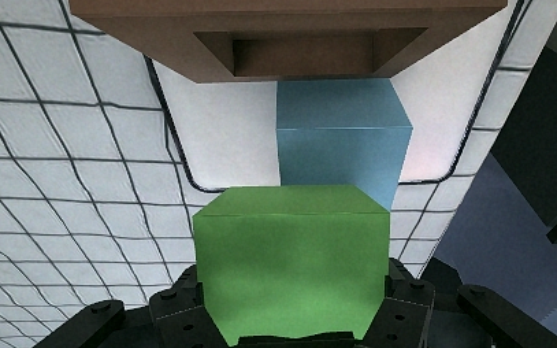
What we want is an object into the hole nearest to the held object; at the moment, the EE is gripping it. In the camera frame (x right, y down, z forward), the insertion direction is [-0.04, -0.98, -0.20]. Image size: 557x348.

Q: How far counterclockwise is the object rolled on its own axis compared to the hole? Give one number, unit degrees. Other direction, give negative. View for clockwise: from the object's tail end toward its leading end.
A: 0
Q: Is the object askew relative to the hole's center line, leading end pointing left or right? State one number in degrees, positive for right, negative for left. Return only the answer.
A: 1
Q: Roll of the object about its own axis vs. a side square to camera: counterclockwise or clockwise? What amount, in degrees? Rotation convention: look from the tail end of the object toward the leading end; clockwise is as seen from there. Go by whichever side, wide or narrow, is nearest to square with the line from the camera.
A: 0°
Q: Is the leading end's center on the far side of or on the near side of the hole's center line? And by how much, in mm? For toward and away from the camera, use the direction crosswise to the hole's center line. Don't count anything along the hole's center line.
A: Can't tell exactly from this view: probably between 8.0 mm to the near side and 2.0 mm to the far side. I'd look again from closer, or from another side.
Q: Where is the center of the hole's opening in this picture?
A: [307, 58]
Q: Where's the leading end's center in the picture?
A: [292, 195]
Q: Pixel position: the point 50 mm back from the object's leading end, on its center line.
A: [295, 294]
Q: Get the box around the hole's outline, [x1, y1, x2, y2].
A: [191, 27, 430, 77]
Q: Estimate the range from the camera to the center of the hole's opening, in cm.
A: 15.1 cm
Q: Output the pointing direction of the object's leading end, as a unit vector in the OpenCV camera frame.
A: [-0.02, -0.98, -0.20]
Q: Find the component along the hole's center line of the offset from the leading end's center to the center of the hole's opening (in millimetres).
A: 59.4 mm
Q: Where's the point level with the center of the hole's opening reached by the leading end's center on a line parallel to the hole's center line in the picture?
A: [286, 58]
